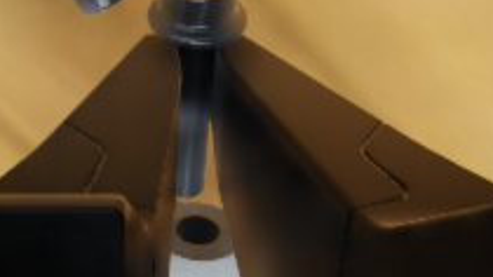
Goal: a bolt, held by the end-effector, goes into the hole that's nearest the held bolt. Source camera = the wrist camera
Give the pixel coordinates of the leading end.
[185, 185]

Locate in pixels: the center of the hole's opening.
[197, 230]

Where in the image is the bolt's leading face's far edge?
[186, 172]

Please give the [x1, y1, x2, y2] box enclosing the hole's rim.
[175, 216, 220, 245]

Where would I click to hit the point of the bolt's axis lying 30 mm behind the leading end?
[196, 21]

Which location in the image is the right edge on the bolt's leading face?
[204, 187]

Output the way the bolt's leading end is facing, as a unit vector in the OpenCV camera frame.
[0.00, 0.82, 0.58]

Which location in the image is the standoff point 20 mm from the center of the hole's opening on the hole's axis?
[207, 119]

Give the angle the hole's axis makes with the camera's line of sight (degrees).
51°

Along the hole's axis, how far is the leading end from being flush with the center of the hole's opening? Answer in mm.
8 mm

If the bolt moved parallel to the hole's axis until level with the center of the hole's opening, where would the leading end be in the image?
[182, 228]

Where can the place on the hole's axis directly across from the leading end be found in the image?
[201, 187]

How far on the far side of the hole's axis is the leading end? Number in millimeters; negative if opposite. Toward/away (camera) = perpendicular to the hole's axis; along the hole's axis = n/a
0

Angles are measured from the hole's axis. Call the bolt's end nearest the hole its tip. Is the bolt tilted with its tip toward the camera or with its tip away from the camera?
It's tilted 10° with its tip away from the camera.

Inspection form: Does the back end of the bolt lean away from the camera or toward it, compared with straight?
The back end leans 10° toward the camera.
